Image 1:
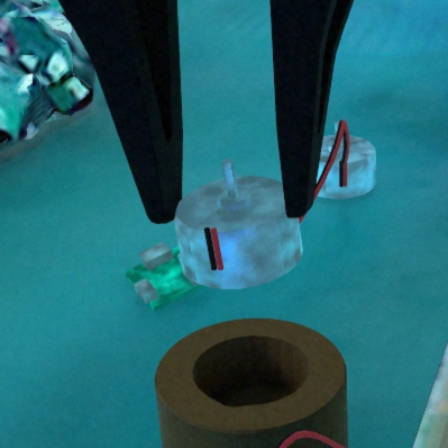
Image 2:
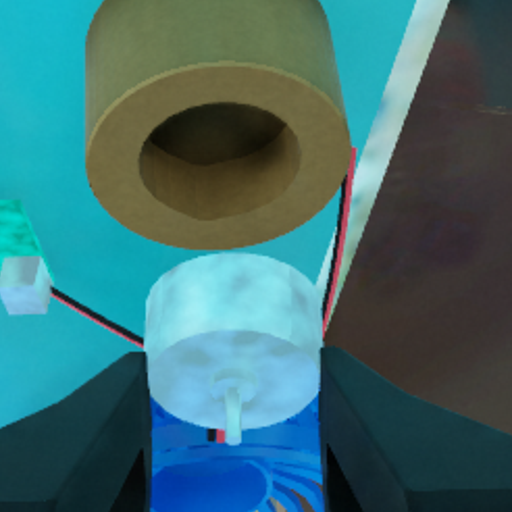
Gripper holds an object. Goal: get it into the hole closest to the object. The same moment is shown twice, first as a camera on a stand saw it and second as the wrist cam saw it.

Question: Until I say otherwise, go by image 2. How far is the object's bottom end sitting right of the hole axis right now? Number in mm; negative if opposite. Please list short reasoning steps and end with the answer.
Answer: Leading end at (233, 308), hole at (219, 163)
Gap along the axis ≈ 27.6 mm
Pushed straight in, it lands at (219, 165)
Its miss has a component of 0.5 px right
Scale that way ≈ 6.64 px/mm
Offset = 0.5 / 6.64 = 0.1 mm
Answer: 0.1

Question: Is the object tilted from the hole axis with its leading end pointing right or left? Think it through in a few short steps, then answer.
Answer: Leading end at (233, 308)
20 mm back along its center line: (233, 433)
If it were straight, that would be at (245, 431)
The difference has a component of 11.8 px left
At about 7.84 px/mm, that's 11.8 / 7.84 = 1.5 mm
Its back end leans asin(1.5 / 20) = 4° that way, so its leading end points right
Answer: right

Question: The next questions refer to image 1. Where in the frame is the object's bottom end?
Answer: (242, 256)

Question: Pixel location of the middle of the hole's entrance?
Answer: (250, 370)

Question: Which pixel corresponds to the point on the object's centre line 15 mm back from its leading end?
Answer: (231, 189)

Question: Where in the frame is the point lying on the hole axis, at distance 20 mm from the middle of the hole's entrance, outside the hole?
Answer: (244, 288)

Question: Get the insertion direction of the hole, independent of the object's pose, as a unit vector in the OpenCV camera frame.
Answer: [0.06, 0.88, 0.46]

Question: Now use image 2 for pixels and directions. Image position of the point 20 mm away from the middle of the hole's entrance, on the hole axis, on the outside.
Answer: (228, 265)

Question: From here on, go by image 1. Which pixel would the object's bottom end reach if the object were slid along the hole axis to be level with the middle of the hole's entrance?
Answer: (250, 371)

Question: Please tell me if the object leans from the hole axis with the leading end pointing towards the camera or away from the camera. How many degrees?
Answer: 0°
